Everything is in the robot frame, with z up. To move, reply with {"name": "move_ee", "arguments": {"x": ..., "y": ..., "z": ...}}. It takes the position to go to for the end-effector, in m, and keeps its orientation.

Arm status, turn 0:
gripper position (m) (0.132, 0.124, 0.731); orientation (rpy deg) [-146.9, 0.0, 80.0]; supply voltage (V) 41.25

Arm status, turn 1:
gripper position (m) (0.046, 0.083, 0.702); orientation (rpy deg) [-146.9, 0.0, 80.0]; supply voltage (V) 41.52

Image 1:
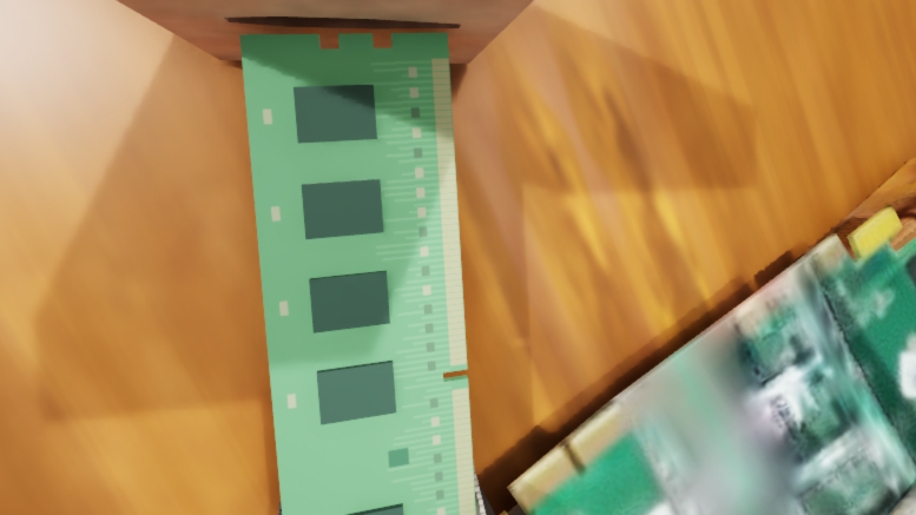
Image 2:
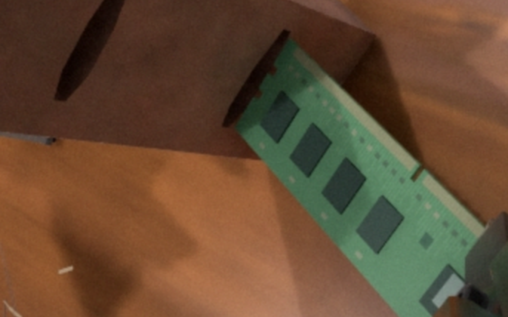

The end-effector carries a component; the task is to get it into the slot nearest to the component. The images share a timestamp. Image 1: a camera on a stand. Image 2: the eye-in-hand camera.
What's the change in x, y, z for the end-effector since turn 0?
(-0.086, -0.041, -0.029)
